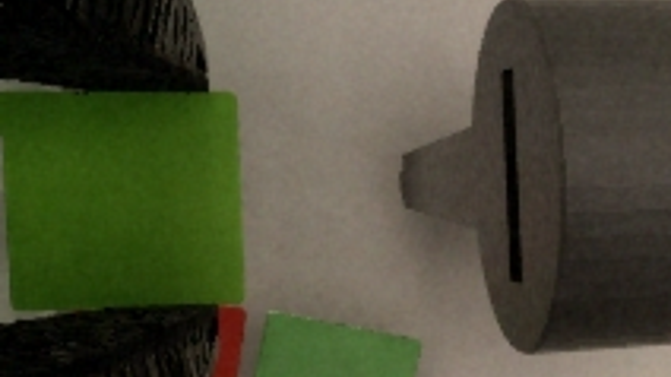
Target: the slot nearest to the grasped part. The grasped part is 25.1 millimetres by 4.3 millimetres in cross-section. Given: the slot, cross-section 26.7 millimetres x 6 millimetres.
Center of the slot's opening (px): (511, 176)
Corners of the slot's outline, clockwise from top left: (501, 71), (513, 67), (522, 283), (510, 281)
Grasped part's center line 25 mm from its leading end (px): (11, 201)
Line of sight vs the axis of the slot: 75.9 degrees
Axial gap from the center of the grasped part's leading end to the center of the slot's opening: 32.4 mm
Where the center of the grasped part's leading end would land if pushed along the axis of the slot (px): (509, 190)
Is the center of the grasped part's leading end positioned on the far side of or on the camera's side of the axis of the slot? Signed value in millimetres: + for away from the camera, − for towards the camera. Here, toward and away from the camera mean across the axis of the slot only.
1.5
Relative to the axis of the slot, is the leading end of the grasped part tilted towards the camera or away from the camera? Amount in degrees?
Towards, 6.9 degrees
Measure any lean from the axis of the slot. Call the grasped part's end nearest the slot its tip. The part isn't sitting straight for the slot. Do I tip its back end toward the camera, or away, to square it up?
Toward
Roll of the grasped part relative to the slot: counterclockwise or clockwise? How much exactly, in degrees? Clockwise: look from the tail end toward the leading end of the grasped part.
Clockwise, 1.1 degrees
